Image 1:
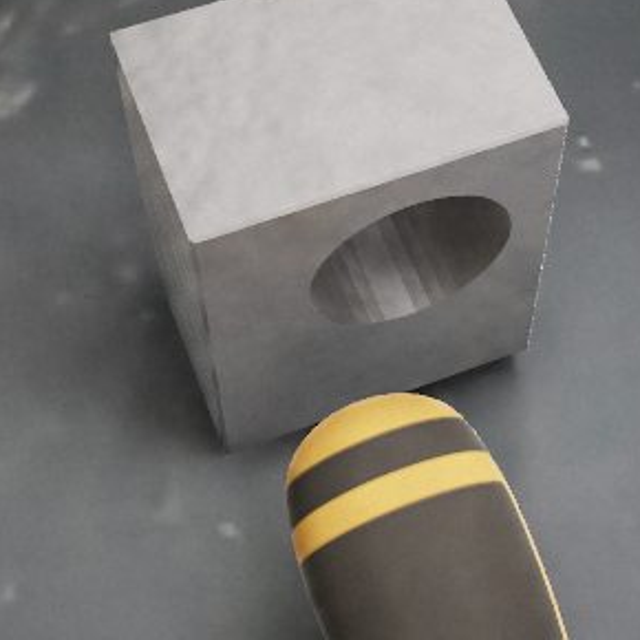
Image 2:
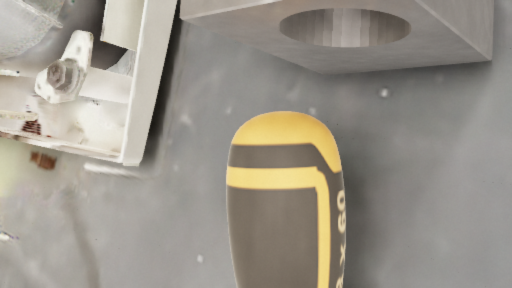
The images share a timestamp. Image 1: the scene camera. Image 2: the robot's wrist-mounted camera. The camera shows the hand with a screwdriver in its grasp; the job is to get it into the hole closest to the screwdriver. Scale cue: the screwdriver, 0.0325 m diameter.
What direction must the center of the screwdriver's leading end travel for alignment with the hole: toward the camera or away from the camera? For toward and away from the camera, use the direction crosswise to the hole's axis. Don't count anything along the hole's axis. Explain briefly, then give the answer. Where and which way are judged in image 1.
Image 1: leading end at [357, 407], hole at [411, 262]
Image 2: leading end at [281, 111], hole at [343, 29]
Let g be the gap along the axis, d the offset away from image 1's camera, and s the offset to the right in image 1
s ≈ -16.3 mm
In image 1 it looks 16.0 mm out along the axis: 0.89 g + 0.46 d + 0.02 s = 16.0
In image 2 it looks -15.6 mm across the axis (right is positive): 0.65 d + 0.76 s = -15.6
Solving: g = 20.9 mm, d = -4.9 mm
Answer: away

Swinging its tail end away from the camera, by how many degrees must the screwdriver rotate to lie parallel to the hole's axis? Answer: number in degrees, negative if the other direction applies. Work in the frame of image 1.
-9

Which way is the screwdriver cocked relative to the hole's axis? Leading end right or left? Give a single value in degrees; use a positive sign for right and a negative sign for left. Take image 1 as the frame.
2

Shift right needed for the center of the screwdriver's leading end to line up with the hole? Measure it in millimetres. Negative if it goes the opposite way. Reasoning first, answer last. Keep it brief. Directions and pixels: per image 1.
Leading end at [357, 407], hole at [411, 262]
Gap along the axis ≈ 20.9 mm
Pushed straight in, it lands at [308, 291]
Its miss has a component of 105.9 px left
Scale that way ≈ 6.5 px/mm
Offset = 105.9 / 6.5 = 16.3 mm
Answer: 16.3

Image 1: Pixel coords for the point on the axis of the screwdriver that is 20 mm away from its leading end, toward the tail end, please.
[405, 534]

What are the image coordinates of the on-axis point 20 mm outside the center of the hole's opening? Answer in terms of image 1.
[460, 370]

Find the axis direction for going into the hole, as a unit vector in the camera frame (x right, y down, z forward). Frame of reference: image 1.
[-0.38, -0.80, 0.47]

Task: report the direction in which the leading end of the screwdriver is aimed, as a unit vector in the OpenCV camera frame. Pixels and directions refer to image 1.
[-0.37, -0.87, 0.33]

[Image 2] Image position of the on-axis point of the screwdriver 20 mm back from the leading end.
[283, 184]

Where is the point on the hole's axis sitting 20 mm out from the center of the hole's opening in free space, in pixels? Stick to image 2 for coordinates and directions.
[339, 106]

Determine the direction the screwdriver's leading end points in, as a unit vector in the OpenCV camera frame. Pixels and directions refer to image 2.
[-0.03, -1.00, -0.05]

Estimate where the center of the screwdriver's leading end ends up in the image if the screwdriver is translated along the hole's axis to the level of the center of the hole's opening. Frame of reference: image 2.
[285, 36]

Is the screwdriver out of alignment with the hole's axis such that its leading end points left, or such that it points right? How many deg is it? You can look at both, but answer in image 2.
5° left

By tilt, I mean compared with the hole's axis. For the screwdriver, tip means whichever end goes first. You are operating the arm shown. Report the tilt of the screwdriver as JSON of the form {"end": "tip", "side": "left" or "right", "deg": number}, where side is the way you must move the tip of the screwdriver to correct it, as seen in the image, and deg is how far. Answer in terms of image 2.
{"end": "tip", "side": "right", "deg": 5}
